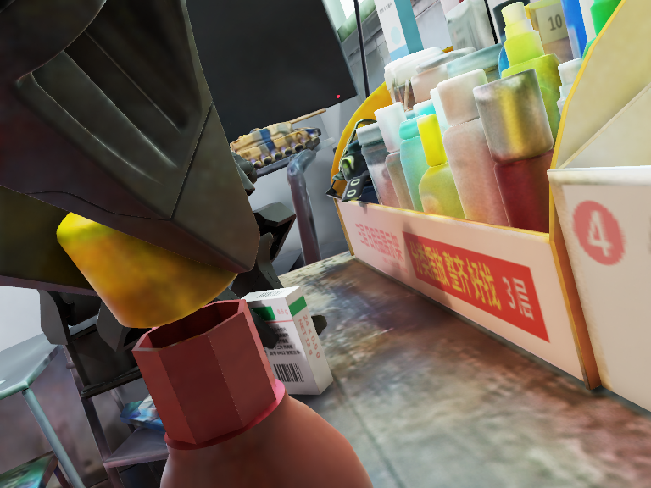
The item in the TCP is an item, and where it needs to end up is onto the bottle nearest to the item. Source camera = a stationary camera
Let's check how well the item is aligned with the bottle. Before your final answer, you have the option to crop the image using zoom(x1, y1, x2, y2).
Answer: zoom(70, 190, 290, 410)
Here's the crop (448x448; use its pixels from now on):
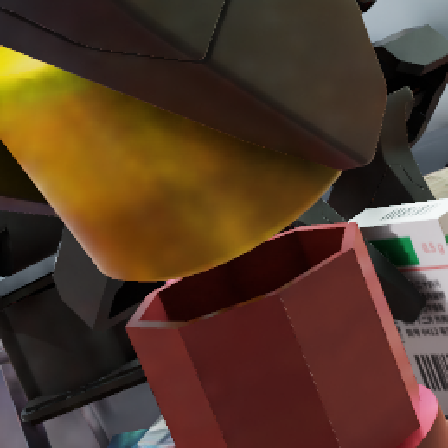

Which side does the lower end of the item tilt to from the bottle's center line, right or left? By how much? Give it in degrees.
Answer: 10° right

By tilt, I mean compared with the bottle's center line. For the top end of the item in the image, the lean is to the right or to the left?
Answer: left

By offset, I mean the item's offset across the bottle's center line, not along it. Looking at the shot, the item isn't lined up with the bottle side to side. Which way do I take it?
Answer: Left

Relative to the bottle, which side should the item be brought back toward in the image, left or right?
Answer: Left

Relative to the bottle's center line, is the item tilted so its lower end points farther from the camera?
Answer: yes

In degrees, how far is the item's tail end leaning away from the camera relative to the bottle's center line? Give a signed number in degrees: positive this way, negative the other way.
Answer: -13

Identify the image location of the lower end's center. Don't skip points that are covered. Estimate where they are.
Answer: (237, 192)

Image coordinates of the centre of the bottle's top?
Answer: (246, 272)

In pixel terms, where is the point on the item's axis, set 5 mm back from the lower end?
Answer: (215, 159)

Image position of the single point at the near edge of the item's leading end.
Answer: (268, 246)

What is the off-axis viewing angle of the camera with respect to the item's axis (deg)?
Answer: 67

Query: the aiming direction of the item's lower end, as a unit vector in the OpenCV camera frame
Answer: [0.39, 0.81, 0.44]

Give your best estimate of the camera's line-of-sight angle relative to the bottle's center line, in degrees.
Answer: 76

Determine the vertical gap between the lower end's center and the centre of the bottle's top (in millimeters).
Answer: 9.0

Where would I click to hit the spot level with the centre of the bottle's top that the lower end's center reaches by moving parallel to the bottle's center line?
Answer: (265, 262)

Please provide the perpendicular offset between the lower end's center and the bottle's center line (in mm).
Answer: 2.6
